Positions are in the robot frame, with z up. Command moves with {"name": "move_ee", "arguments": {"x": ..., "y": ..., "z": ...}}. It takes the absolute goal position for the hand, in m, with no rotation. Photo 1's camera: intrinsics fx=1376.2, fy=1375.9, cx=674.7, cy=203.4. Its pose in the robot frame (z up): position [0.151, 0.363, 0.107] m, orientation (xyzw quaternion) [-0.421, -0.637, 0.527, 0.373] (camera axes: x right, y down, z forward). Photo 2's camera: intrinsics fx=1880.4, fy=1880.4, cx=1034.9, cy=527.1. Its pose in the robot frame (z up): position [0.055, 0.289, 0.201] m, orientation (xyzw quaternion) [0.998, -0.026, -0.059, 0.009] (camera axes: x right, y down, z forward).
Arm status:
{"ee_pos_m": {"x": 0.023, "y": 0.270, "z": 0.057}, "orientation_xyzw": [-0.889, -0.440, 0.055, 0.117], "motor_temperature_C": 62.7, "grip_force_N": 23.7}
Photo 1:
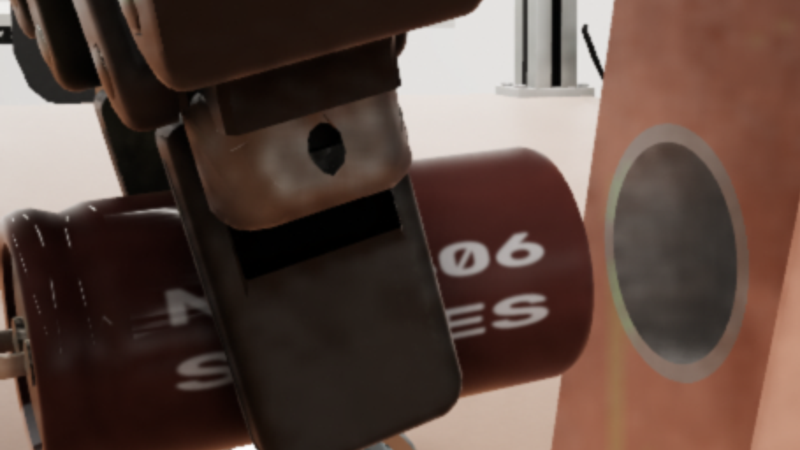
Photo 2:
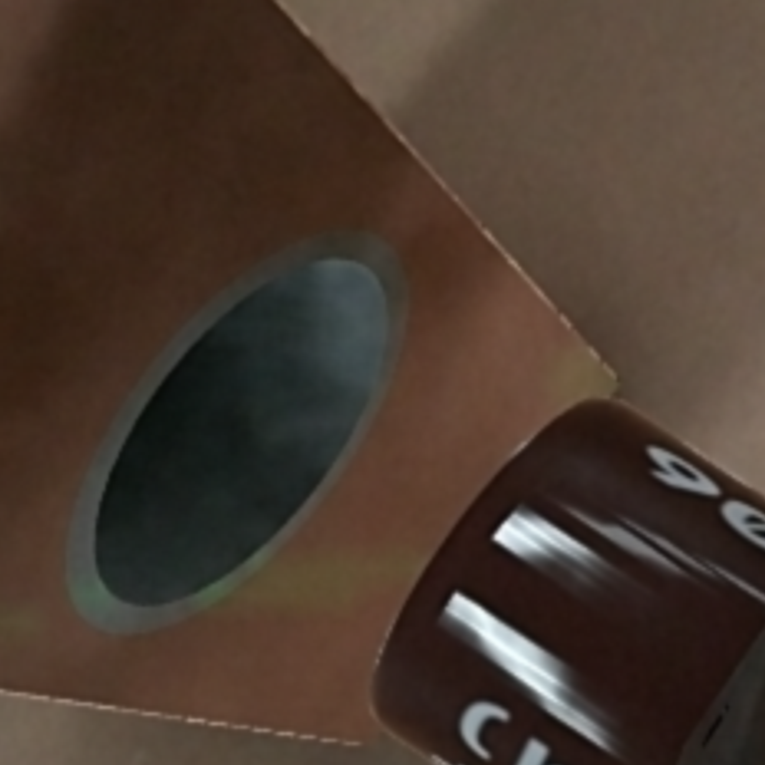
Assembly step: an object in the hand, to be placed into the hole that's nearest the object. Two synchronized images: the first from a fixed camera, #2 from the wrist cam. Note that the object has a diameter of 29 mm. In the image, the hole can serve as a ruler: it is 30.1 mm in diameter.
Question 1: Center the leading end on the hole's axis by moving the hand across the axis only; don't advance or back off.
{"name": "move_ee", "arguments": {"x": 0.021, "y": 0.268, "z": 0.055}}

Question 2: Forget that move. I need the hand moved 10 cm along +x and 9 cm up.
{"name": "move_ee", "arguments": {"x": 0.123, "y": 0.270, "z": 0.147}}
